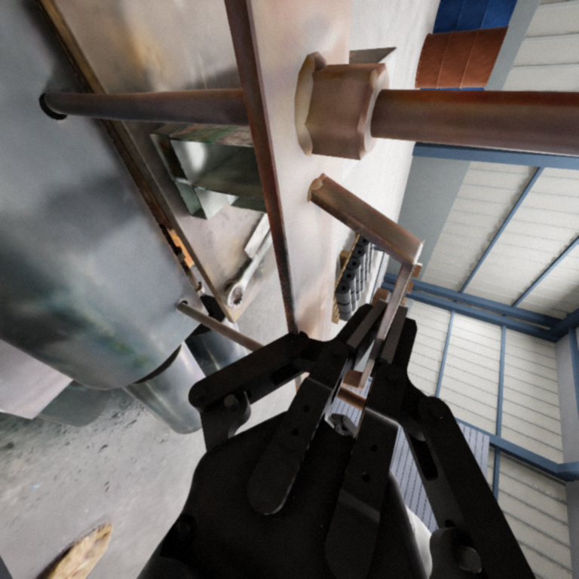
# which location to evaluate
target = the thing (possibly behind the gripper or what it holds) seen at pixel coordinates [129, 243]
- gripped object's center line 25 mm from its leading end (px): (153, 243)
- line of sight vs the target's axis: 33°
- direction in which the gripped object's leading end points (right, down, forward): [-0.86, -0.32, 0.39]
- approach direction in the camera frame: [-0.87, -0.31, 0.40]
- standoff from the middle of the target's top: 3 mm
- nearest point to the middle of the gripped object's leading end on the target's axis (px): (132, 244)
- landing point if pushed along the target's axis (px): (133, 235)
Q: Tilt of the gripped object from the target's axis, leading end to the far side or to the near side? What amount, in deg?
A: 0°
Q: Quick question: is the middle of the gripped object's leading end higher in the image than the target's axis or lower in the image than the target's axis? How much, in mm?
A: 8 mm higher
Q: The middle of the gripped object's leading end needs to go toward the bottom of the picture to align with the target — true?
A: yes
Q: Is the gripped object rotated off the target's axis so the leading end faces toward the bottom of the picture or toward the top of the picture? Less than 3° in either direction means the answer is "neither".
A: neither
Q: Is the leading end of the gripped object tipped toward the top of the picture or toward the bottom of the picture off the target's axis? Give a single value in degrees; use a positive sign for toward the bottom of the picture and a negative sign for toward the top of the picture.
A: -1
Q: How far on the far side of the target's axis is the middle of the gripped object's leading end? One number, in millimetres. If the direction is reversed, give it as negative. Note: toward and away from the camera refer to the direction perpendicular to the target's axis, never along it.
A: 0
